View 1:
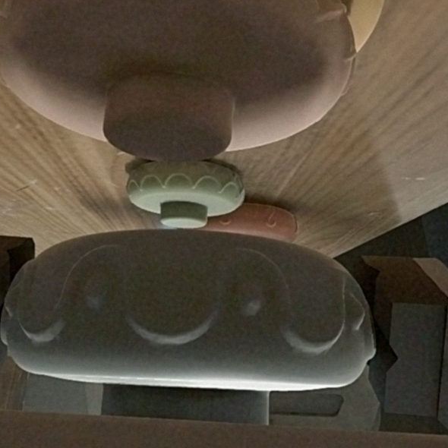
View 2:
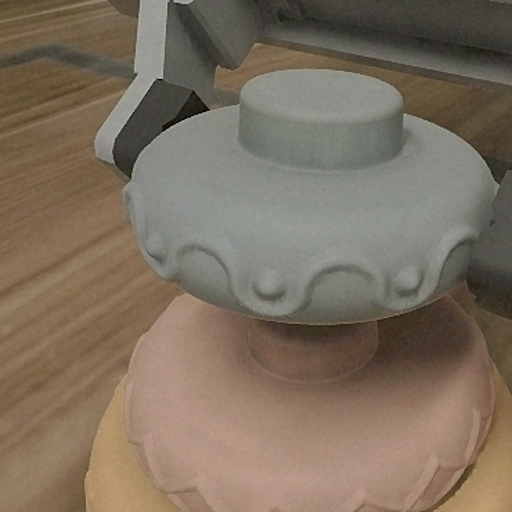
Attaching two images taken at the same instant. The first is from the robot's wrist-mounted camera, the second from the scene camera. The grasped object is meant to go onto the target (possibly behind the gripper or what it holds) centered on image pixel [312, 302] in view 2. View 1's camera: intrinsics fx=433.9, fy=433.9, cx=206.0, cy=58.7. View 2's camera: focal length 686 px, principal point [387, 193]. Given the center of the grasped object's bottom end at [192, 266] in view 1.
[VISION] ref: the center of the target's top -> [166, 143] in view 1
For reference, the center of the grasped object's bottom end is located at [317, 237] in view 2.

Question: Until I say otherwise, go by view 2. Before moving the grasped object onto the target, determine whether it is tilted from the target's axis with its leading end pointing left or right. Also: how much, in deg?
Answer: left, 3°
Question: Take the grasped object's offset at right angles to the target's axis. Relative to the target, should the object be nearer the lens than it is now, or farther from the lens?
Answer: Farther
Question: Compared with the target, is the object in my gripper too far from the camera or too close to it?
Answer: It's too close to the camera.
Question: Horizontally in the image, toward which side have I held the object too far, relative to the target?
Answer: The right.
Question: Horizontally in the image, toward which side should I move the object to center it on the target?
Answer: The left.
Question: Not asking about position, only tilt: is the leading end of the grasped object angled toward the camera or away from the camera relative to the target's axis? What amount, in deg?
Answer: toward, 4°
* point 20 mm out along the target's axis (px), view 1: [156, 251]
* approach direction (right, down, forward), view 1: [0.04, -0.85, 0.53]
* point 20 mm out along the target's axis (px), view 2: [310, 216]
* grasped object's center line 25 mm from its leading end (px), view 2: [322, 99]
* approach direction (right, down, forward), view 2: [-0.03, 0.88, 0.48]
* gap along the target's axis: 21.2 mm
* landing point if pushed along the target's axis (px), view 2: [318, 332]
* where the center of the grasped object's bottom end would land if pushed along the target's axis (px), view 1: [198, 156]
